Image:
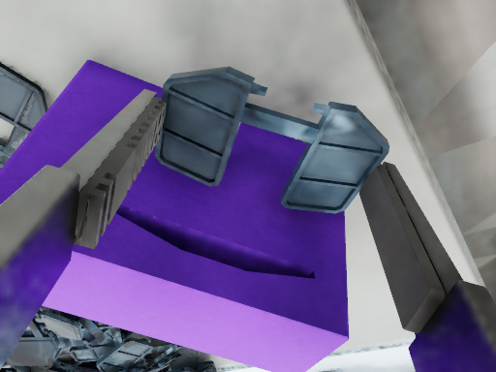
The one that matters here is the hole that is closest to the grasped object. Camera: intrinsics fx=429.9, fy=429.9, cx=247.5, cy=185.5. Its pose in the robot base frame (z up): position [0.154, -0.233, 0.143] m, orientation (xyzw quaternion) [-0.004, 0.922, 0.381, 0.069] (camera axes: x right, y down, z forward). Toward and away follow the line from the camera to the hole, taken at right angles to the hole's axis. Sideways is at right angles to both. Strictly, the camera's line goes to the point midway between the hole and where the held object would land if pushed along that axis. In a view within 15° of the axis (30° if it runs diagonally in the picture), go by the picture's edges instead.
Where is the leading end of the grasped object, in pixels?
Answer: x=249, y=190
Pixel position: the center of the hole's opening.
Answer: x=217, y=248
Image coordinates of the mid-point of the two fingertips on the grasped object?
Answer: x=266, y=147
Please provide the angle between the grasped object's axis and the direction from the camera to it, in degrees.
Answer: 40
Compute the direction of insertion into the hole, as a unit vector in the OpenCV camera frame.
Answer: [-0.35, 0.63, 0.69]
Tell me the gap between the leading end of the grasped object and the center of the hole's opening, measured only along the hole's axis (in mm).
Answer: 7.5
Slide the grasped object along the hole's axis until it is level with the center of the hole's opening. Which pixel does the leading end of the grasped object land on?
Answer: x=241, y=204
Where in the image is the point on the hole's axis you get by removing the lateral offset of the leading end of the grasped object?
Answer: x=224, y=235
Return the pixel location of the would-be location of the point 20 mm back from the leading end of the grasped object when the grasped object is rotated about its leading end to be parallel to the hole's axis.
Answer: x=273, y=148
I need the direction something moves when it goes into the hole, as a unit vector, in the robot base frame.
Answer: [0.39, 0.92, 0.00]
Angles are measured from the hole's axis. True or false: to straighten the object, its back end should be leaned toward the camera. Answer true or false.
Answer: false
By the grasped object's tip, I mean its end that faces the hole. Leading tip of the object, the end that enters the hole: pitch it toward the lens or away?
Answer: Toward the lens
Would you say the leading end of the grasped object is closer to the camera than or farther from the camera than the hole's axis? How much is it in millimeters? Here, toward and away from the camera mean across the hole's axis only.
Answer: 21.4 mm farther
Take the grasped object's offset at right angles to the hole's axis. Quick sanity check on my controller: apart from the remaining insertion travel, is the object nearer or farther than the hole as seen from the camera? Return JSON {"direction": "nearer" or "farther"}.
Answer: {"direction": "farther"}
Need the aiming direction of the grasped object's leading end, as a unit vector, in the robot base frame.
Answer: [0.30, 0.95, -0.08]
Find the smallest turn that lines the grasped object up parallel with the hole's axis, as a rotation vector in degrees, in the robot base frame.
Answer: [4, -2, -6]
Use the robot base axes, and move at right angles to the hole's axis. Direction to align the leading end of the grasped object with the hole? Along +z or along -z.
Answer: +z
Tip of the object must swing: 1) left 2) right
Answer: 1
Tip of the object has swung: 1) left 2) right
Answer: 2
